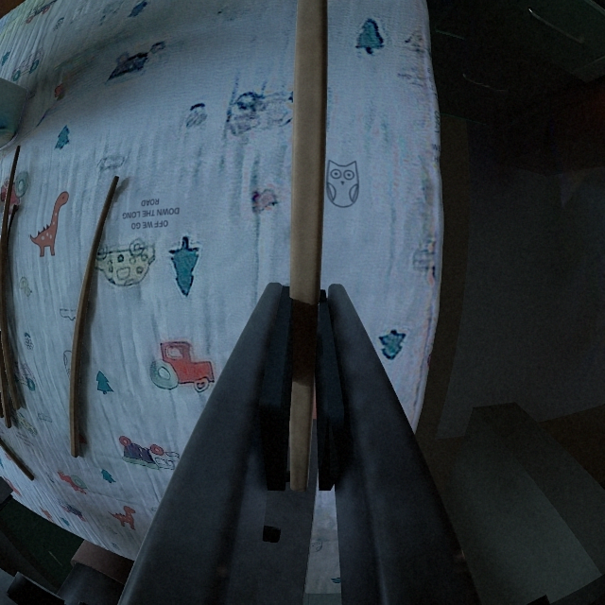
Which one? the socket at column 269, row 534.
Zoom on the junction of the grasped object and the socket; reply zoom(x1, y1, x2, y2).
zoom(220, 410, 370, 560)
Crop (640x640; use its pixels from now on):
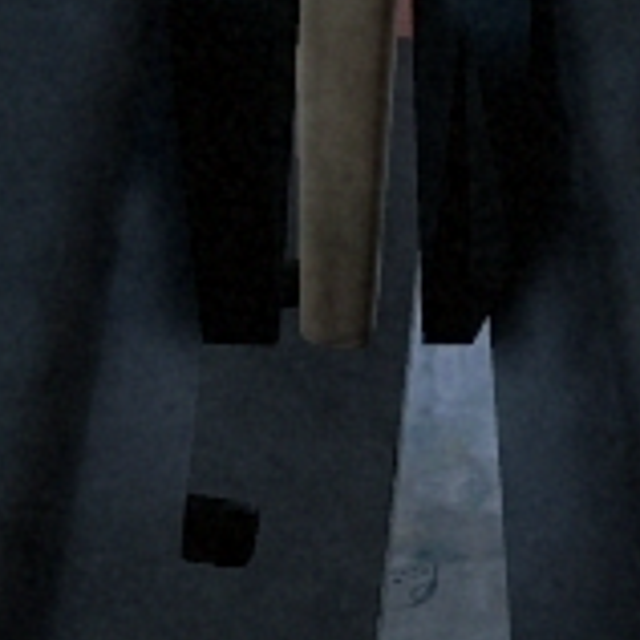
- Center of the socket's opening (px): [213, 530]
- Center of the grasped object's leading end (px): [339, 326]
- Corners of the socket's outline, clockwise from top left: [178, 491], [263, 503], [249, 570], [160, 556]
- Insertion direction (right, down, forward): [-0.02, 0.98, 0.21]
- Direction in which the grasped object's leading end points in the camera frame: [-0.02, 0.90, 0.43]
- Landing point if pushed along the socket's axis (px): [337, 386]

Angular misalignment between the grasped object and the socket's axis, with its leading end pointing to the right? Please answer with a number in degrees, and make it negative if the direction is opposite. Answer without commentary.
1

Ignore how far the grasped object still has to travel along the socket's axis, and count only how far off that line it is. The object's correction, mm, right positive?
-12.0 mm

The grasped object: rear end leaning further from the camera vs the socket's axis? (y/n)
No

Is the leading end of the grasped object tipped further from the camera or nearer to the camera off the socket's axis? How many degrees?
13° further

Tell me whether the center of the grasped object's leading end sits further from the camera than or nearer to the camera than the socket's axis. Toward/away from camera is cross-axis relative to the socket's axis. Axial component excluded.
Further

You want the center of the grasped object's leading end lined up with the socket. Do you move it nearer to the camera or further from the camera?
Nearer
